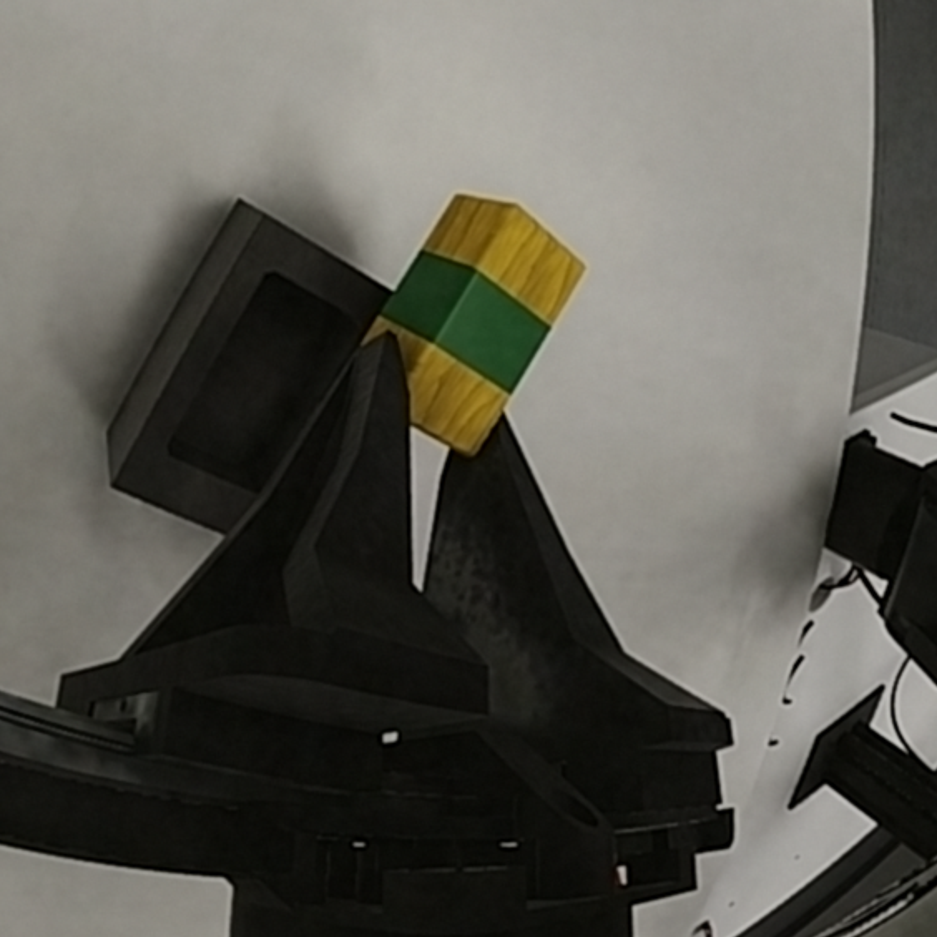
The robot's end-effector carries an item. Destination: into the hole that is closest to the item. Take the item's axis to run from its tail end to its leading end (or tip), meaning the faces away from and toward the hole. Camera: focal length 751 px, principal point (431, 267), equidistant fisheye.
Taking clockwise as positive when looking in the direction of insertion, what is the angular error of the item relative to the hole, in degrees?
3.0°
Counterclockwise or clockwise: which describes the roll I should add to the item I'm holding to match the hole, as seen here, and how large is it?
Counterclockwise, 3.0°.
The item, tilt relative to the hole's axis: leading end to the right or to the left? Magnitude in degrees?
Left, 5.5 degrees
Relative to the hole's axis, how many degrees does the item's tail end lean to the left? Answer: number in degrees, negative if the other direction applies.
-5.5
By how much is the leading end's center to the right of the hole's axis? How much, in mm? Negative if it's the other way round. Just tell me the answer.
36.4
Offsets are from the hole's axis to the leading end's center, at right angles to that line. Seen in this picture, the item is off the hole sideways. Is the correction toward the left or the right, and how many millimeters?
Toward the left, 36.4 mm
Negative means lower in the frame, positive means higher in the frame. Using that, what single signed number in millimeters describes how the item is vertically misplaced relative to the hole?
+16.5 mm
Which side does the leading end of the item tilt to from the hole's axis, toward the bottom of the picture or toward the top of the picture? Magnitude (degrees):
0.0 degrees
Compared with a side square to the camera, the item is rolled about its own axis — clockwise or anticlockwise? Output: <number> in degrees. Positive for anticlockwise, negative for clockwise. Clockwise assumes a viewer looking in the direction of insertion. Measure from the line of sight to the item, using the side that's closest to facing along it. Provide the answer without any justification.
-9.2
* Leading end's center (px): (437, 309)
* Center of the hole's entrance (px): (264, 388)
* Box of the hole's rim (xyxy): [162, 267, 365, 496]
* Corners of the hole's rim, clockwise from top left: (268, 267), (365, 323), (262, 496), (162, 453)
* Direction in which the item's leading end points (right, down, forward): [-0.50, -0.18, 0.85]
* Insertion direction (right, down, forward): [-0.42, -0.19, 0.89]
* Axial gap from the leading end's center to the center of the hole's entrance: 11.1 mm
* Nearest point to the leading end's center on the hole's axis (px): (275, 406)
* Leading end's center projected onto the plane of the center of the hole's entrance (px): (416, 298)
